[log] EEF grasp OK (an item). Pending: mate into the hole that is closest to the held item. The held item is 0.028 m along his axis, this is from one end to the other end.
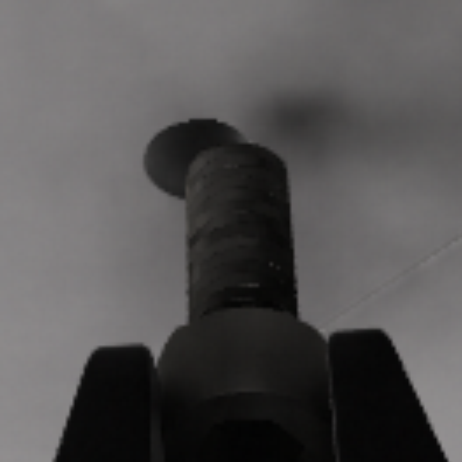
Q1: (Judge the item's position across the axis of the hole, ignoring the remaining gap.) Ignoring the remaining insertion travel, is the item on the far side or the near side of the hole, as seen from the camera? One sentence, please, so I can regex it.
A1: It is on the near side.
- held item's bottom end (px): [236, 175]
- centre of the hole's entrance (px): [199, 161]
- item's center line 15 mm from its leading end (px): [242, 312]
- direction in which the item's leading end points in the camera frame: [0.02, -0.70, 0.72]
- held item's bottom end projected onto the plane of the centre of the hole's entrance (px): [234, 129]
